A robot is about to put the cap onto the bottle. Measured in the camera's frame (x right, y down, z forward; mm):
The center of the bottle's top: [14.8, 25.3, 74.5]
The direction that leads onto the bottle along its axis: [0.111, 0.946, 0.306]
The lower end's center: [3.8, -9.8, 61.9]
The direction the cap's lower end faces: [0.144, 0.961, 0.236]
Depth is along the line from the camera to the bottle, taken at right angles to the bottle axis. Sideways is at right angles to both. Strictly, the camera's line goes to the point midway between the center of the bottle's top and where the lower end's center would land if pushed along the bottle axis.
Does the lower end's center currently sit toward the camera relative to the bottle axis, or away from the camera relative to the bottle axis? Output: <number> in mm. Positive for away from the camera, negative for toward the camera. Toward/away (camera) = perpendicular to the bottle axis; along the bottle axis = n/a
-2
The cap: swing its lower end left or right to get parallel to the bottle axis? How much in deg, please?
Left, 2.3°
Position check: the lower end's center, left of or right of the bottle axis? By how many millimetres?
Left, 7 mm
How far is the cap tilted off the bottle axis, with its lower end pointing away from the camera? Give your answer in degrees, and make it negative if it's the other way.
-3.9
